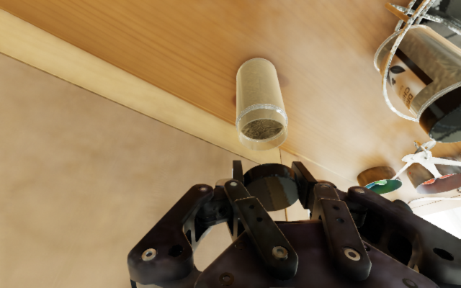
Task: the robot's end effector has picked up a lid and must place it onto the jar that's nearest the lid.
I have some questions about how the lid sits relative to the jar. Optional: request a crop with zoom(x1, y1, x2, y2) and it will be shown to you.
zoom(190, 80, 340, 230)
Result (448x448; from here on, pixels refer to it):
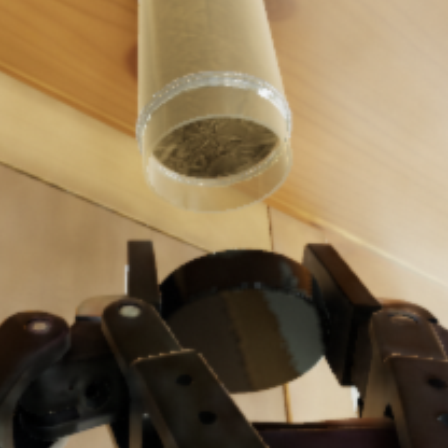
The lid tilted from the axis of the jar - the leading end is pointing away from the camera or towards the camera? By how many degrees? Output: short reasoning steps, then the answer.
If it were straight, the lid would be seen about 62° from end-on
It's seen about 51° from end-on
Its back end leans 62 - 51 = 11° towards the camera, so its leading end points away from the camera
=> away, 11°
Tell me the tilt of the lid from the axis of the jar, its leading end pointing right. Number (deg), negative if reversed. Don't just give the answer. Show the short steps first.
Leading end at (234,307)
10 mm back along its center line: (240,338)
If it were straight, that would be at (238,342)
The difference has a component of 1.9 px right
At about 3.97 px/mm, that's 1.9 / 3.97 = 0.5 mm
Its back end leans asin(0.5 / 10) = 3° that way, so its leading end points left
=> -3
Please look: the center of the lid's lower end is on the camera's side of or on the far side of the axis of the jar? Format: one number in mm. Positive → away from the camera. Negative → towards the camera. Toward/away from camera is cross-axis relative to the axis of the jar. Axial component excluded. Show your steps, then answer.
Leading end at (234,307), jar at (216,168)
Gap along the axis ≈ 30.2 mm
Pushed straight on, it lands at (224,217)
Its miss has a component of 50.0 px away from the camera
Scale that way ≈ 2.21 px/mm
Offset = 50.0 / 2.21 = 22.6 mm
=> +22.6
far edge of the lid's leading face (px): (240,356)
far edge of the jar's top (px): (221,213)
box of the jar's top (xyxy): [142, 113, 292, 213]
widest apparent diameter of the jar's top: 150 px
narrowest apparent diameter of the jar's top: 99 px
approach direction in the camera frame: [0.03, -0.77, 0.64]
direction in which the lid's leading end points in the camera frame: [0.01, -0.64, 0.77]
